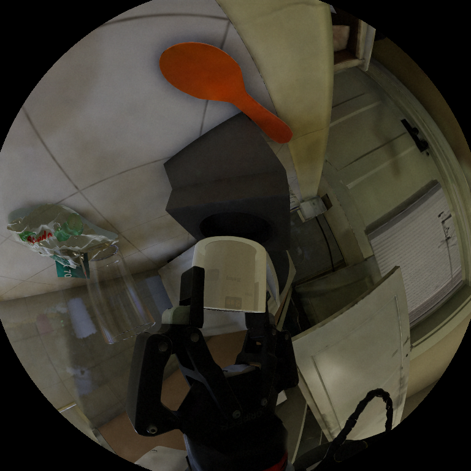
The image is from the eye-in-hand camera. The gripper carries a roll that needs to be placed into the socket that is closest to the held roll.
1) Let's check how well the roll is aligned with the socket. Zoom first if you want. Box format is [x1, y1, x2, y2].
[150, 170, 320, 340]
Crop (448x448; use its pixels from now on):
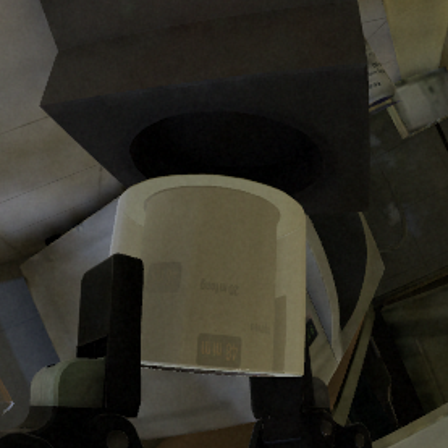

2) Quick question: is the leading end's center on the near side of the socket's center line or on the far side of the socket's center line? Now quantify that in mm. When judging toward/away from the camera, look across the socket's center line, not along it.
8.2 mm to the far side

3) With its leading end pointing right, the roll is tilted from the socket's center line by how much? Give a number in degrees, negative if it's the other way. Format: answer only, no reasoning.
-0.2

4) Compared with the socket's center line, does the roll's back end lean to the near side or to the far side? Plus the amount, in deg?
0.5° to the near side

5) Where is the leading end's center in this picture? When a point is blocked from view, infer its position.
(211, 214)

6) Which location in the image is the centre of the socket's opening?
(226, 165)

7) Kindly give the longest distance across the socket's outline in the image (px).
194

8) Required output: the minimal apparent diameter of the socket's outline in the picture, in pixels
91

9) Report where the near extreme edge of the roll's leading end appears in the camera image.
(214, 172)

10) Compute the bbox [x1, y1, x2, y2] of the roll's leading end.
[118, 173, 305, 243]

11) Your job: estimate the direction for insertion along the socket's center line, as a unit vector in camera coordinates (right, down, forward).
[0.07, -0.89, 0.44]

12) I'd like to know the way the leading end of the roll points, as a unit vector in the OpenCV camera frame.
[0.06, -0.89, 0.45]

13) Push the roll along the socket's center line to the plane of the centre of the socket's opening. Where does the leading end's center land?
(215, 176)
